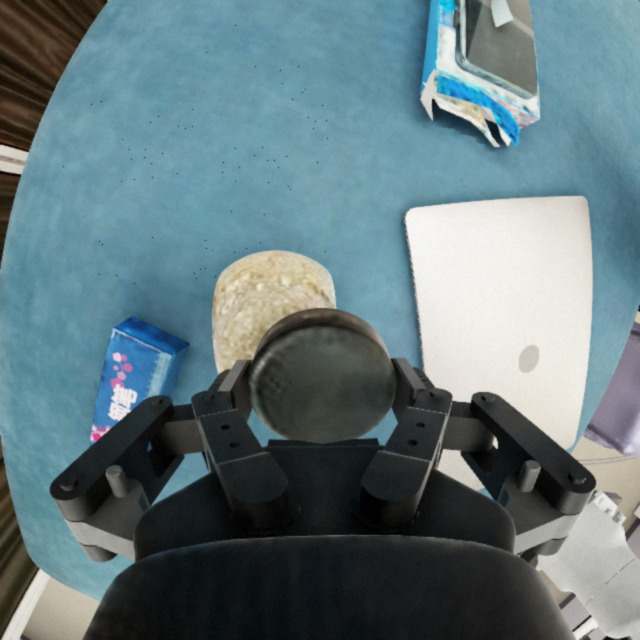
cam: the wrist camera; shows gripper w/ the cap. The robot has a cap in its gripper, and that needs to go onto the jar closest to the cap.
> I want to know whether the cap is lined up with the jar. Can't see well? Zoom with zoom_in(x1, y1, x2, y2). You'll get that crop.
zoom_in(180, 190, 540, 550)
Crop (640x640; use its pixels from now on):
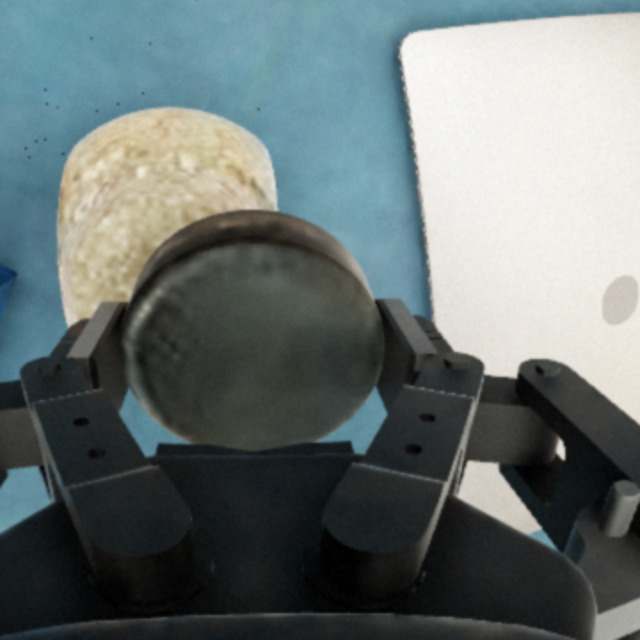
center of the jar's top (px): (167, 293)
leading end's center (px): (251, 322)
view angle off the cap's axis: 32 degrees
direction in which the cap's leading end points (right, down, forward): [0.00, -0.40, 0.92]
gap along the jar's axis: 9.8 mm
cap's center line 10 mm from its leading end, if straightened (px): (256, 337)
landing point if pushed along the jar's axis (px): (247, 309)

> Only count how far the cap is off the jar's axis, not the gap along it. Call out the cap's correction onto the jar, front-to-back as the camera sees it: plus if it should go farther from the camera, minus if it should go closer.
-7.6 mm

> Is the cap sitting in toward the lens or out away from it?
out

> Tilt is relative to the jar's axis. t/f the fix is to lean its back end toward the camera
true

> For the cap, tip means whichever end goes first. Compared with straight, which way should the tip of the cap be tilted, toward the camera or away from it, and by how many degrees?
Away from the camera, 9°

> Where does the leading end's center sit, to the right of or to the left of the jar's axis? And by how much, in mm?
22.2 mm right

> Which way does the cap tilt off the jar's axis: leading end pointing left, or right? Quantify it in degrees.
7 degrees right
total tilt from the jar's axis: 12 degrees
